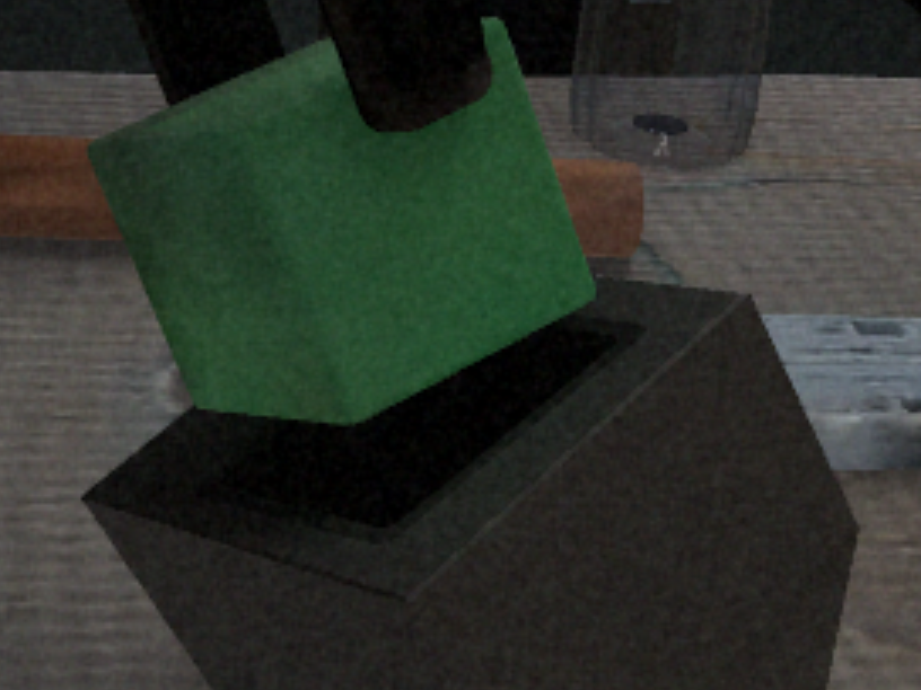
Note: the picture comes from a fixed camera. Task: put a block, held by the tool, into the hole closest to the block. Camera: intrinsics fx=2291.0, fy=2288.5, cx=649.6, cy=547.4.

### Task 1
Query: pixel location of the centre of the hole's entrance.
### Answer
(413, 412)
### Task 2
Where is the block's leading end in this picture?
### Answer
(393, 355)
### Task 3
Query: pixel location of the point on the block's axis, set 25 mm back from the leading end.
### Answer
(342, 221)
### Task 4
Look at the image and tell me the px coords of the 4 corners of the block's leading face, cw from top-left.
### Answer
(192, 411), (420, 290), (603, 297), (360, 433)
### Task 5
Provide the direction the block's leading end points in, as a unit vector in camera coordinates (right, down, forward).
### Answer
[0.30, 0.88, 0.37]
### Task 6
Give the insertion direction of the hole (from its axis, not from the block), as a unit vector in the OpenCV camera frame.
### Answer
[0.40, 0.76, 0.51]
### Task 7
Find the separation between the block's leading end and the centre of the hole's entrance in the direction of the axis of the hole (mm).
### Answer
6.9
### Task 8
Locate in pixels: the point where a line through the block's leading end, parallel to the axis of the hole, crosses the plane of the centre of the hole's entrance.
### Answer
(411, 387)
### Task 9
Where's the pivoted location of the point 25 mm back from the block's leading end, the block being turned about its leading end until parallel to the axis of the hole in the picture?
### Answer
(324, 235)
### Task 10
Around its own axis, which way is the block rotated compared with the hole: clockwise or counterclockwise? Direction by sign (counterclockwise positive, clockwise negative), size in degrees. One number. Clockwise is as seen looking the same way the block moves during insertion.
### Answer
1
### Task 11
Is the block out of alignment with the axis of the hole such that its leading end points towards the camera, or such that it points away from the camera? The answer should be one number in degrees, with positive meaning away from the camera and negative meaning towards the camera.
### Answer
-8
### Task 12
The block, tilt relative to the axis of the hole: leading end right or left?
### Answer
Left
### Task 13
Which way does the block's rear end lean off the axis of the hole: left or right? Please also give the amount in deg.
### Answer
9° right
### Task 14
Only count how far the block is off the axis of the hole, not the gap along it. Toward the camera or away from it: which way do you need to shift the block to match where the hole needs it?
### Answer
Toward
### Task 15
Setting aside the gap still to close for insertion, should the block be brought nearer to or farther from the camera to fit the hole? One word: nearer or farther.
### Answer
nearer
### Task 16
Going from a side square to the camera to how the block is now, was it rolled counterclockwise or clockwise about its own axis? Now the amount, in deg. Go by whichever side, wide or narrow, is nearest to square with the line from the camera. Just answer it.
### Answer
29° counterclockwise
